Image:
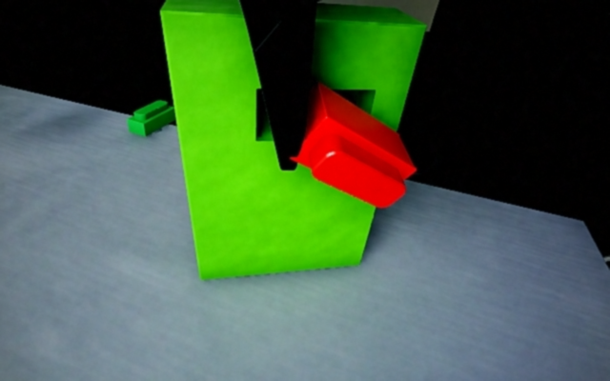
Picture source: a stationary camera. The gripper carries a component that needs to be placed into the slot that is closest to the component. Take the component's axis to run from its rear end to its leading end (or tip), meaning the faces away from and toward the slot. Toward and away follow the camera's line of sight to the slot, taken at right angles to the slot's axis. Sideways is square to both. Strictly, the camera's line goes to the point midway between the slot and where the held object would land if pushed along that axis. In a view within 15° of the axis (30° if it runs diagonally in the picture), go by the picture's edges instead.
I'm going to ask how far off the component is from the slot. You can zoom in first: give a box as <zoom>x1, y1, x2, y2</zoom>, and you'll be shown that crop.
<zoom>180, 0, 440, 260</zoom>
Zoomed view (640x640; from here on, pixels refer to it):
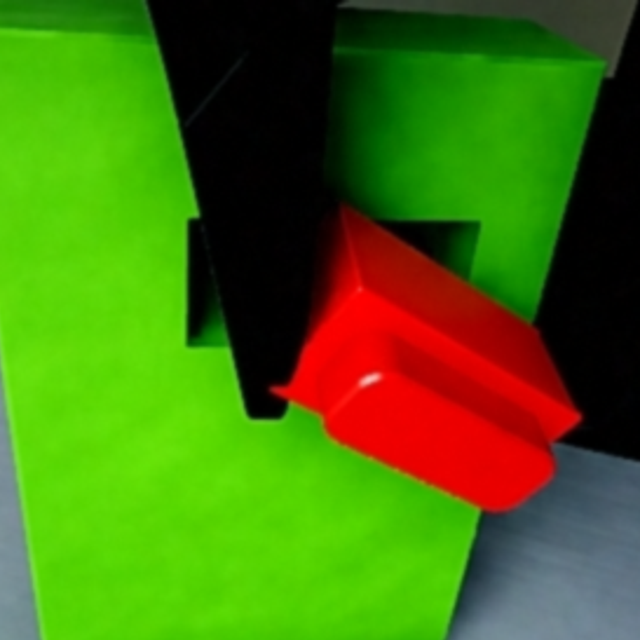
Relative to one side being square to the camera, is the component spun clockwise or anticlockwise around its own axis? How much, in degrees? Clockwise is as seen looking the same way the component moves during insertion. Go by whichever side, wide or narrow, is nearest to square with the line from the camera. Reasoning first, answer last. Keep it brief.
Across its leading end, its midline runs from [364, 357] to [450, 270]
Square to the camera, that would run from [345, 337] to [467, 293]
So it's rolled about 33° anticlockwise
=> Anticlockwise, 33°
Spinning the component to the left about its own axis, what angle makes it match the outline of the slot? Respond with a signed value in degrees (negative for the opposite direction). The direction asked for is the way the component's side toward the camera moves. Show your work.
Across its leading end, its midline runs from [364, 357] to [450, 270]
Matched to the slot, that would run from [393, 364] to [419, 261]
So it's rolled about 31° to the right
=> 31
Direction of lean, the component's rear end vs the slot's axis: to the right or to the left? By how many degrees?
Left, 7°
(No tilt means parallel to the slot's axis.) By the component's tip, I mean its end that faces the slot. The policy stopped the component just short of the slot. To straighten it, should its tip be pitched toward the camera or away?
Its tip should be pitched away from the camera.
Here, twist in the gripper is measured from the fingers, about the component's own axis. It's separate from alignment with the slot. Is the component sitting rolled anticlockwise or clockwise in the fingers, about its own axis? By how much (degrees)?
Clockwise, 28°
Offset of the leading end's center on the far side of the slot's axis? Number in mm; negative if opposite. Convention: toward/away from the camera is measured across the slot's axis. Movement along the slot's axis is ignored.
4.8
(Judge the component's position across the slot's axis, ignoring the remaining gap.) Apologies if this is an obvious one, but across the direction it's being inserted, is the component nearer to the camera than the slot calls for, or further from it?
further
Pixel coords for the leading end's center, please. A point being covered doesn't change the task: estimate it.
[405, 315]
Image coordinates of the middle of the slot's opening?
[332, 285]
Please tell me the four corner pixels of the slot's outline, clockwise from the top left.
[186, 217], [482, 221], [454, 343], [186, 348]
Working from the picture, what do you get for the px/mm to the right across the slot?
8.5
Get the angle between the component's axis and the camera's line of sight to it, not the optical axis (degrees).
40°
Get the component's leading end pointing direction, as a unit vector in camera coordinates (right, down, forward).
[-0.13, -0.74, 0.66]
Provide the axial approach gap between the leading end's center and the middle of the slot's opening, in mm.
6.0 mm
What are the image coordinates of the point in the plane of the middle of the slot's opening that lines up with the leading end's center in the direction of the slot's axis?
[391, 292]
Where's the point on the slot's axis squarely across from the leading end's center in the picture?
[343, 309]
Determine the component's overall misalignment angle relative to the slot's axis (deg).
10°
